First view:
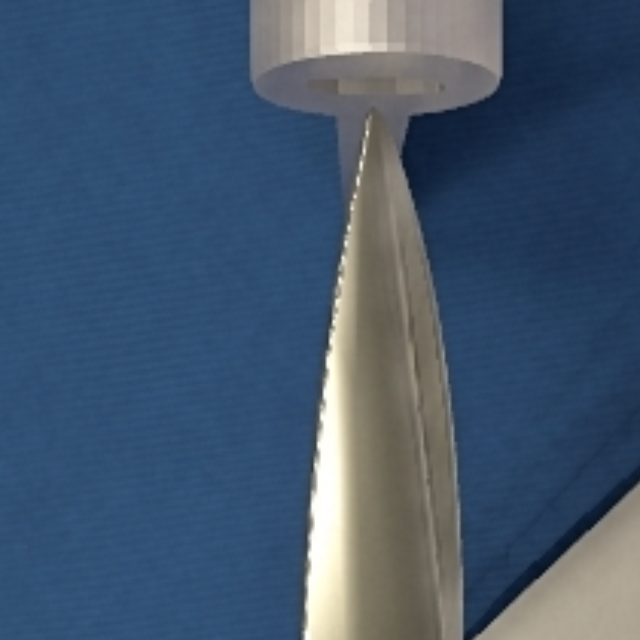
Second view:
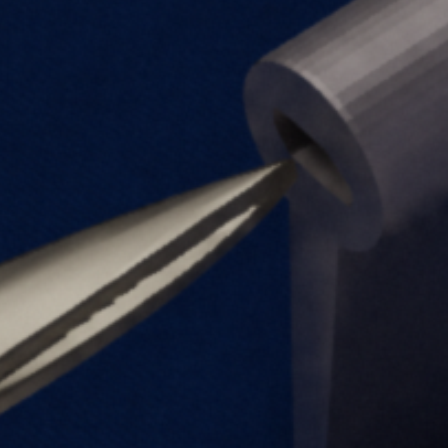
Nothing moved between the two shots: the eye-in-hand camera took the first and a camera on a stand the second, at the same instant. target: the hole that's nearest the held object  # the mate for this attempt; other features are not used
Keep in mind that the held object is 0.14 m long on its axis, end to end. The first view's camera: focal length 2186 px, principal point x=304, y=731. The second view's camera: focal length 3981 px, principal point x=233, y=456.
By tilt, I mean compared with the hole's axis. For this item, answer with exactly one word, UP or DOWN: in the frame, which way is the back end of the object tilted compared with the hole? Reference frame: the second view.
UP
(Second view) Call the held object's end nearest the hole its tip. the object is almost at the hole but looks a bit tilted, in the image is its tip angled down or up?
its tip is angled down.
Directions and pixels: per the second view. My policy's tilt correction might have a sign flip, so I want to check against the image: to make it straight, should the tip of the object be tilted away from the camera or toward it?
The tip should be tilted toward the camera.
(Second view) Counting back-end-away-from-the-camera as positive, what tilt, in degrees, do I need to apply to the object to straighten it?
5 degrees
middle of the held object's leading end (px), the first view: x=376, y=110
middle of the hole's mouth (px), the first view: x=376, y=85
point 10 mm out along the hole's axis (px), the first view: x=377, y=228
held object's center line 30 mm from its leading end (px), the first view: x=381, y=529
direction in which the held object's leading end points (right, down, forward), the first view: [-0.01, -1.00, 0.08]
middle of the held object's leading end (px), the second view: x=296, y=168
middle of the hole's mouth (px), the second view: x=312, y=157
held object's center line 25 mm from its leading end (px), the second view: x=49, y=305
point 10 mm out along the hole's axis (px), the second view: x=215, y=219
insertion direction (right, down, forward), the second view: [0.77, -0.52, 0.37]
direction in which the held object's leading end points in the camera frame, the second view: [0.77, -0.45, 0.45]
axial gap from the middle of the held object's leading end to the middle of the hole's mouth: 1.7 mm
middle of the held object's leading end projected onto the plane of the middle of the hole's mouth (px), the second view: x=312, y=157
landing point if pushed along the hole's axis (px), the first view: x=376, y=86
